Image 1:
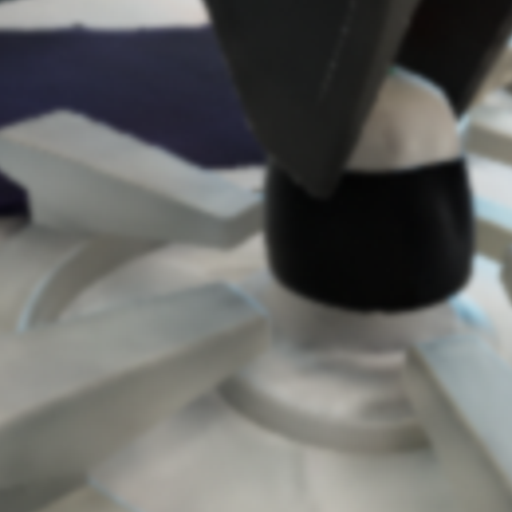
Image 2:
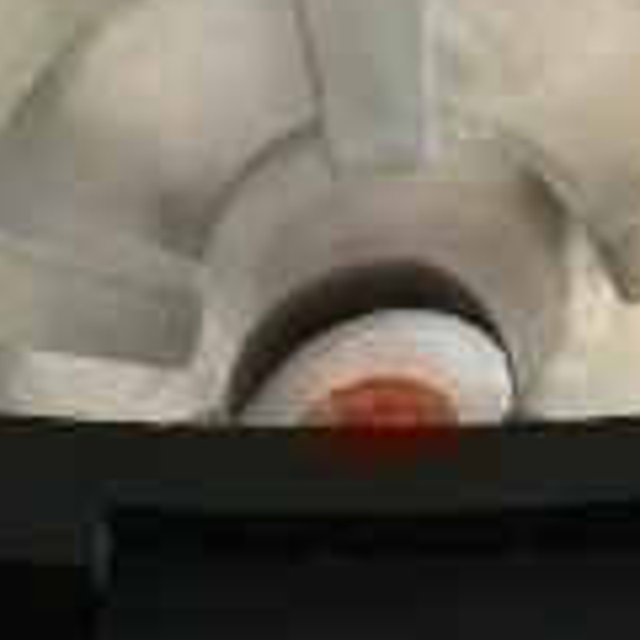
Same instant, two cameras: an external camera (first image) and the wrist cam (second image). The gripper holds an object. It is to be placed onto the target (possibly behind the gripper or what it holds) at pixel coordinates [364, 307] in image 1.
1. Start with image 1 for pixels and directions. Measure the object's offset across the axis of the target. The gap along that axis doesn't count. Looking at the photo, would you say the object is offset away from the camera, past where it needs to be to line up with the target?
No
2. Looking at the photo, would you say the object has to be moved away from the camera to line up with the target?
Yes
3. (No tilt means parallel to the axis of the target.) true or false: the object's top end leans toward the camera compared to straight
false
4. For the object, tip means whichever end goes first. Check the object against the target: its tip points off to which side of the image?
Right
